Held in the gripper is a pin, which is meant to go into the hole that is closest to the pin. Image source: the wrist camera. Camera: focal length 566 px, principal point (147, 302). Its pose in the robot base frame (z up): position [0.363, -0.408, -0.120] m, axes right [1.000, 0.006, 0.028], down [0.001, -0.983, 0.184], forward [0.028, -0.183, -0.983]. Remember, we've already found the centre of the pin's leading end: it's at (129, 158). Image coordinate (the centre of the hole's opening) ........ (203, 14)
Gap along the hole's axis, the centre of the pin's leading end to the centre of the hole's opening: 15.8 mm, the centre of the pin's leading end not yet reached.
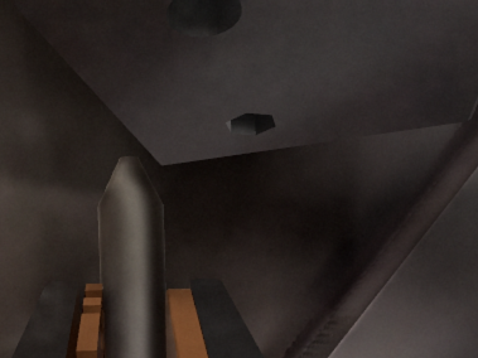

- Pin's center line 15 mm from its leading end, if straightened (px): (128, 273)
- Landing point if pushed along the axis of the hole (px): (129, 43)
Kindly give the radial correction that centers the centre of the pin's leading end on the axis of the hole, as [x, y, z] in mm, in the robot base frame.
[9.1, 2.0, 5.9]
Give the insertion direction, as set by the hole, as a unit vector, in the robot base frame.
[0.00, 0.95, -0.32]
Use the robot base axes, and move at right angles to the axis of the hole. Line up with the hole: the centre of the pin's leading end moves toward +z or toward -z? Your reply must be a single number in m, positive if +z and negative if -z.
0.006
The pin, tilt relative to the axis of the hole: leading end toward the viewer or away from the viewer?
Toward
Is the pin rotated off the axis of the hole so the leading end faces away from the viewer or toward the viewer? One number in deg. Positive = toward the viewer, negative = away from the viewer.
10
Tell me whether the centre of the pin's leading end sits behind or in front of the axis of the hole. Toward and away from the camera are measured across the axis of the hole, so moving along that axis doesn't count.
Behind
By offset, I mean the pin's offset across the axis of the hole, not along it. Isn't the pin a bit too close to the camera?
No
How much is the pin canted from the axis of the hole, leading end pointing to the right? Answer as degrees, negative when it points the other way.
-1
